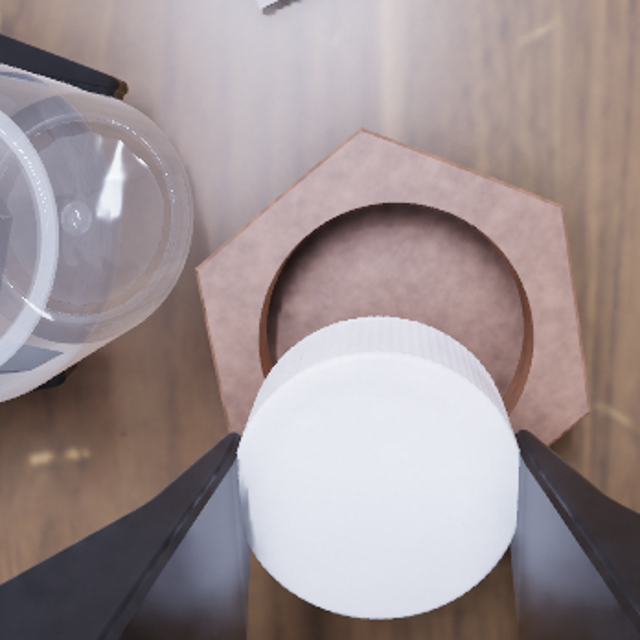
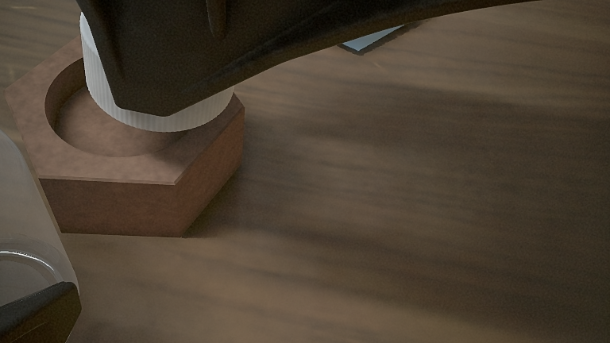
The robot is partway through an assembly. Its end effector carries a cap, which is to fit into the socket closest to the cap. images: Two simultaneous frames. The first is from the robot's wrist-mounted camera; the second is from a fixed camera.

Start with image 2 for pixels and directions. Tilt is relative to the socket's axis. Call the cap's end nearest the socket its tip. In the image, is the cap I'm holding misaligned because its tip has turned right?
No

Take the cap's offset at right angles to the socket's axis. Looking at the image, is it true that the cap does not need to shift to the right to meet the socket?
Yes

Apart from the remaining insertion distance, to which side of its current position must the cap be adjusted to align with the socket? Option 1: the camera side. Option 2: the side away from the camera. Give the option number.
2

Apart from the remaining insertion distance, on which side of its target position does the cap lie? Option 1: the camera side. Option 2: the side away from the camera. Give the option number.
1

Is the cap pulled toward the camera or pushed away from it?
pulled

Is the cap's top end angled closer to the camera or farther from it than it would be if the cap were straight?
It's angled closer to the camera.
